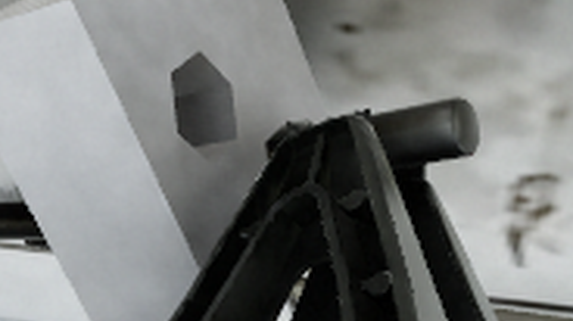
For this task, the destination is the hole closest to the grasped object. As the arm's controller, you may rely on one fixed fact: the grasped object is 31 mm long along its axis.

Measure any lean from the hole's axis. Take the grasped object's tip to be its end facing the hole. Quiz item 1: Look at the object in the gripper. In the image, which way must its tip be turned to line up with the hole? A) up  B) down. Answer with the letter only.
A

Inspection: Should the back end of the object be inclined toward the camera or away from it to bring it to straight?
The back end should be inclined 4.4° away from the camera.

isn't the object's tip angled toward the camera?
no

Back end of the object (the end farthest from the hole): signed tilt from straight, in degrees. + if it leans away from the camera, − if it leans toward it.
-4.4°

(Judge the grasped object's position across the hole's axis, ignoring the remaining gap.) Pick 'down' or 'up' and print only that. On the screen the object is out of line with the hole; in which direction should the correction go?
up

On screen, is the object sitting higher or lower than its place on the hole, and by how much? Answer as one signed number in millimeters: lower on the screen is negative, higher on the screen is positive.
-10.2 mm

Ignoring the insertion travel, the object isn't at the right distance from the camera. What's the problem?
It's too far from the camera.
